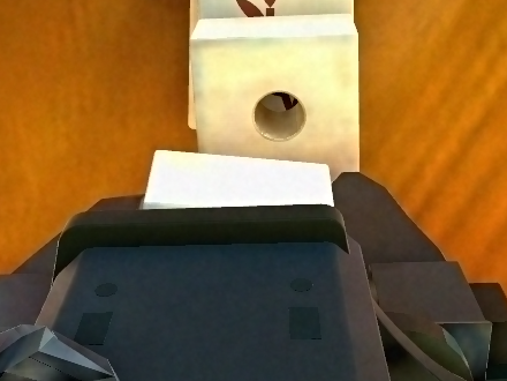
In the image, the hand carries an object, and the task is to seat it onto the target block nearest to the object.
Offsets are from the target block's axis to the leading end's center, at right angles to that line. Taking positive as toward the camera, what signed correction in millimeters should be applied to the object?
+19.7 mm
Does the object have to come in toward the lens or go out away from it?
in
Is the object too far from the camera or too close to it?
Too far from the camera, by 19.7 mm.
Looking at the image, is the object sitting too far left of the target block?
Yes
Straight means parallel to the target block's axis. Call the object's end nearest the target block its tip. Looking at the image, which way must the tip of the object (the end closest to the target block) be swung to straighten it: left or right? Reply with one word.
right
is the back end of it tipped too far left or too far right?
right
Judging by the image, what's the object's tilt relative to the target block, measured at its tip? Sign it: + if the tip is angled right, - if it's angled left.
-2°
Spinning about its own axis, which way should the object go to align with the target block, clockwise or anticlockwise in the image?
It should go anticlockwise.
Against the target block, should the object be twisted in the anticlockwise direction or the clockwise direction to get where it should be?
anticlockwise
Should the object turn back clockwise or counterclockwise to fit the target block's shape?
counterclockwise
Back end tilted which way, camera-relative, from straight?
Away from the camera.
